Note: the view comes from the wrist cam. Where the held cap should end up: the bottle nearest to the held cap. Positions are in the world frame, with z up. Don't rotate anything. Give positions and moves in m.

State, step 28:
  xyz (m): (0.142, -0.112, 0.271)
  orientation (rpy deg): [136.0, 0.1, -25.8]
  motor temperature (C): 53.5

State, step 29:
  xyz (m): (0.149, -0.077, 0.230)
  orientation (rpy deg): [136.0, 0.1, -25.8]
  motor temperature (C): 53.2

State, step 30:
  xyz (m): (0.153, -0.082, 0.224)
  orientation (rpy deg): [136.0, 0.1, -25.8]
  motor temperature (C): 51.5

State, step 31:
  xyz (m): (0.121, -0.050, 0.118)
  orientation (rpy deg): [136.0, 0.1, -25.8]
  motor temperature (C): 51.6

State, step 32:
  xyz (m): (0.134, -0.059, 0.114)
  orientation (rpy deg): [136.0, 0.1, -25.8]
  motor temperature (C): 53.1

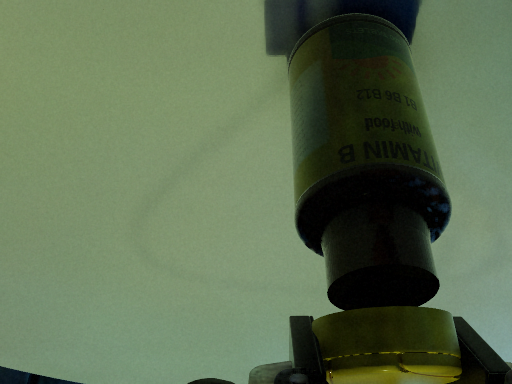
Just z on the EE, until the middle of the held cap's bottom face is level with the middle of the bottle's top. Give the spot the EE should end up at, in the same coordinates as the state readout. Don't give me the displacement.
(0.134, -0.059, 0.106)
